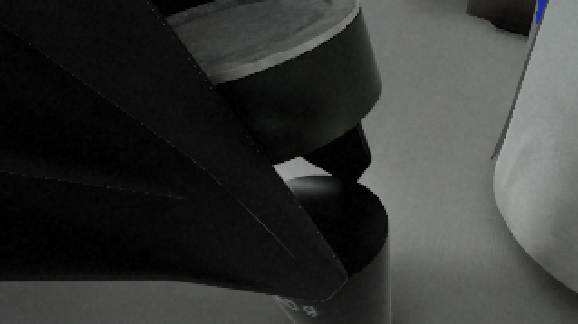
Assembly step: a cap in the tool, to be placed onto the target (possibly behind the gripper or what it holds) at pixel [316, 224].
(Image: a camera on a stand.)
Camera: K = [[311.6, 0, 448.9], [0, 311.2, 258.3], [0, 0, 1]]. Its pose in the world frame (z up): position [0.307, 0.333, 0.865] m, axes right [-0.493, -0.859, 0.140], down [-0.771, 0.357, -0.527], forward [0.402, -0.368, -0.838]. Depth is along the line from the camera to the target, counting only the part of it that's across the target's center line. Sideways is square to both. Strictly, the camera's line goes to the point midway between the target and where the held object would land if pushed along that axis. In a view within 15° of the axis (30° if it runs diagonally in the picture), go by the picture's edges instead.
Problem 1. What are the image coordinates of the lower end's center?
(277, 105)
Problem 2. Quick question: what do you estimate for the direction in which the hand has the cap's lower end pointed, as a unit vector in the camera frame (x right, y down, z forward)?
[0.12, 0.59, 0.80]
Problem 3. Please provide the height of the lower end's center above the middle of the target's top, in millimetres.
36 mm
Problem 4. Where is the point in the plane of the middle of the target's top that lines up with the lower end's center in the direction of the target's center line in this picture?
(318, 224)
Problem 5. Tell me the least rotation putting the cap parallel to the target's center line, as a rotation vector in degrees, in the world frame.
[11, -11, 0]
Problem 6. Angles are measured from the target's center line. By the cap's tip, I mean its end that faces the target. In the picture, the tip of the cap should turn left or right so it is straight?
left
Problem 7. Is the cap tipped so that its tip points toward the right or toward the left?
Its tip points toward the right.
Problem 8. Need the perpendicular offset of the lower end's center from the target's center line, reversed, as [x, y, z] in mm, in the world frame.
[0.1, 0.3, 0.0]
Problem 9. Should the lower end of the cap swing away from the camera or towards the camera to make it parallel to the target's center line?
Away
